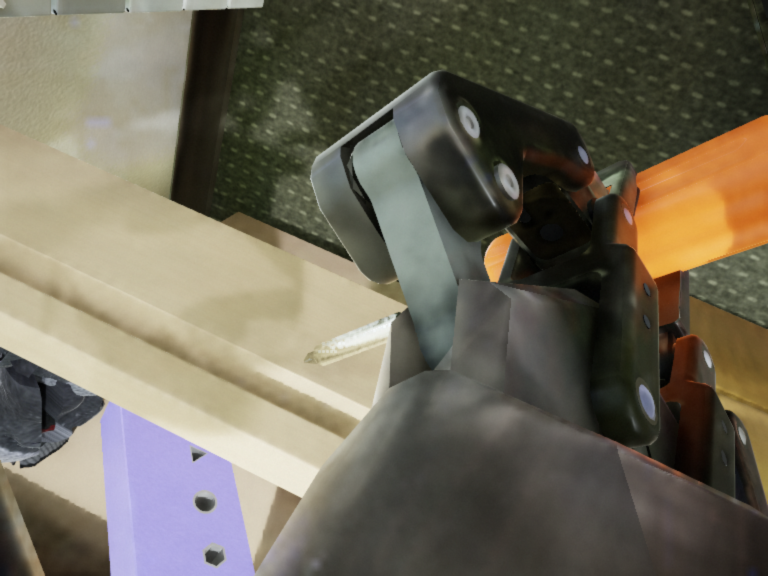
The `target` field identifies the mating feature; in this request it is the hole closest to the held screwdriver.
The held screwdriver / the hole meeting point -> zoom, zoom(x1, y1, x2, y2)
zoom(40, 220, 380, 560)
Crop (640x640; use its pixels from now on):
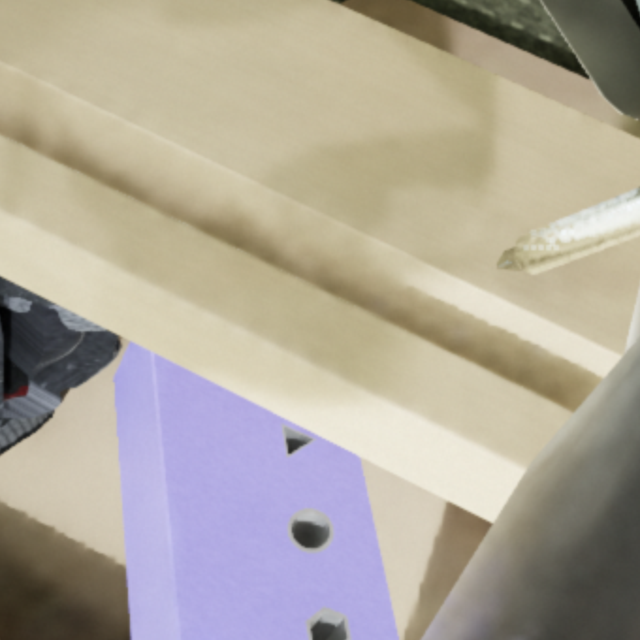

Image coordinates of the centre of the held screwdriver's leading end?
[497, 266]

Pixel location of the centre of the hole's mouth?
[310, 530]

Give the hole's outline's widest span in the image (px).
39 px

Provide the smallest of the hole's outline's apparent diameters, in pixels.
35 px

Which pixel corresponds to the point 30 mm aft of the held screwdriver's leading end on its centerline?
[587, 231]

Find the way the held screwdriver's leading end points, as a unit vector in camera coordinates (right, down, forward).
[-0.72, 0.33, 0.61]

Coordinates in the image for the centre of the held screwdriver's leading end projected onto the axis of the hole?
[498, 266]

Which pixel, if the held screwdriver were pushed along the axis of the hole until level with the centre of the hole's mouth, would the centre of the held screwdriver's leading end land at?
[310, 530]

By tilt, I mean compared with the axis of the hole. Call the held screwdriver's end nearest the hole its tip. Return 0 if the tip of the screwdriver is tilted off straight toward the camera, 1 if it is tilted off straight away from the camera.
1

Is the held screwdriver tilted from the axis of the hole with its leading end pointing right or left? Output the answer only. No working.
Left

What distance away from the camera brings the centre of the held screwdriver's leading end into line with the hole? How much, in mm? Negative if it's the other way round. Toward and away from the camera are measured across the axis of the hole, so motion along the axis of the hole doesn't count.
0.1

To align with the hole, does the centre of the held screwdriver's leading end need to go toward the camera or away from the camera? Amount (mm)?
Away, 0.1 mm

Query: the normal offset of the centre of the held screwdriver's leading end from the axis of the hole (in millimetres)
0.1 mm
